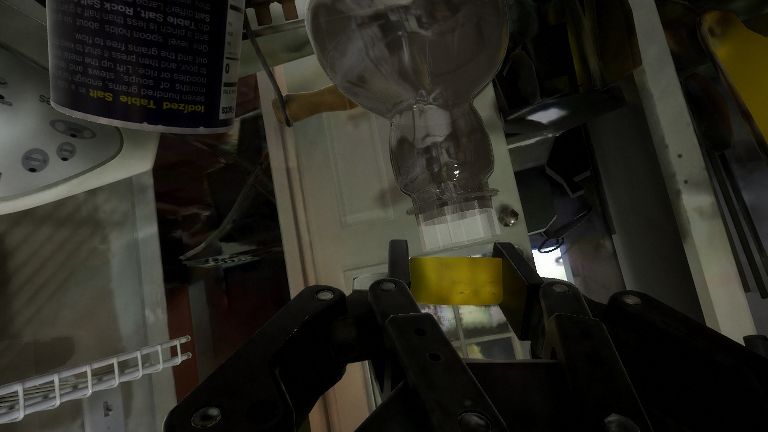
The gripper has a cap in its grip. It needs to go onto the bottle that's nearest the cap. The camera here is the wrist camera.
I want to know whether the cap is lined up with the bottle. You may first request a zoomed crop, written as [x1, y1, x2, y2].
[360, 190, 540, 370]
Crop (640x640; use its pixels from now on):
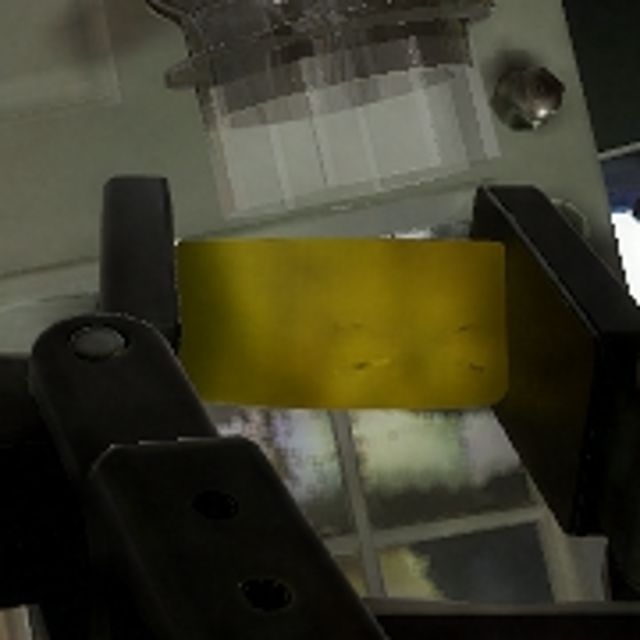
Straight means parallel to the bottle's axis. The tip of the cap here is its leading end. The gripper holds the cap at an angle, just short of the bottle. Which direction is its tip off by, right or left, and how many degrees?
Right, 11 degrees
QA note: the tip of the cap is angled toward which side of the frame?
Right
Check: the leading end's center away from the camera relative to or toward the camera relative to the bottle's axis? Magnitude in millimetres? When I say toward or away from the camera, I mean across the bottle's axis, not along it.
Can't tell exactly from this view: somewhere between 1.0 mm away and 29.0 mm away. I'd look again from closer, or from another side.
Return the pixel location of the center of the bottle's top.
[358, 190]
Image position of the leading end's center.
[337, 243]
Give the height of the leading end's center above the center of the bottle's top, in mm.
4.8 mm
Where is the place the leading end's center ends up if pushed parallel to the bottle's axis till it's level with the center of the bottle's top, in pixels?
[327, 199]
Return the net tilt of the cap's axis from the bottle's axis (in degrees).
11 degrees
